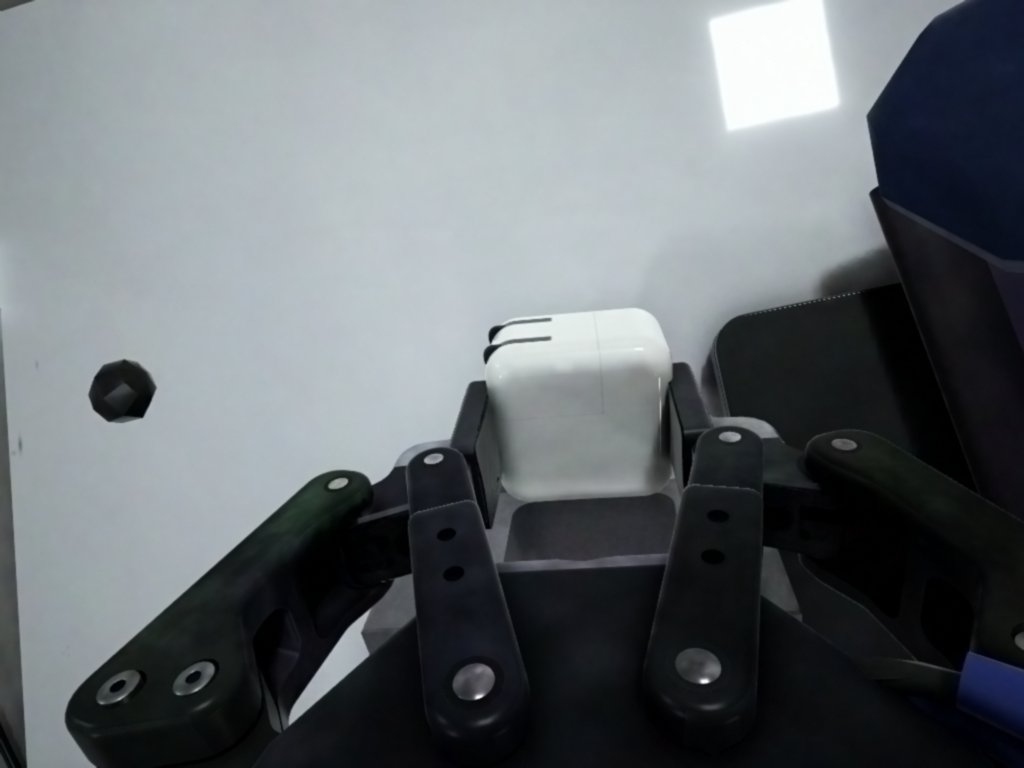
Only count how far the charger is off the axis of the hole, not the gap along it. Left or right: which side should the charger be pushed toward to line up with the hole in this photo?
left
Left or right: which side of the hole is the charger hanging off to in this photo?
right
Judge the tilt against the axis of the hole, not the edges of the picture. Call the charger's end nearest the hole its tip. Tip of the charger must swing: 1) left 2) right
2
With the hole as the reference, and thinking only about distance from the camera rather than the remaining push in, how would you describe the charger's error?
Further from the camera than the target
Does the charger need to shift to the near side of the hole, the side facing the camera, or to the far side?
near
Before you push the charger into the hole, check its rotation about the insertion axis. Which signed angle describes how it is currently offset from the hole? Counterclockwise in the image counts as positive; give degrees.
+3°
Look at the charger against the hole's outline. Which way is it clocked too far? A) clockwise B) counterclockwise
B
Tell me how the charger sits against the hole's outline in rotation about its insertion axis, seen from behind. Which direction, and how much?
Counterclockwise, 3 degrees
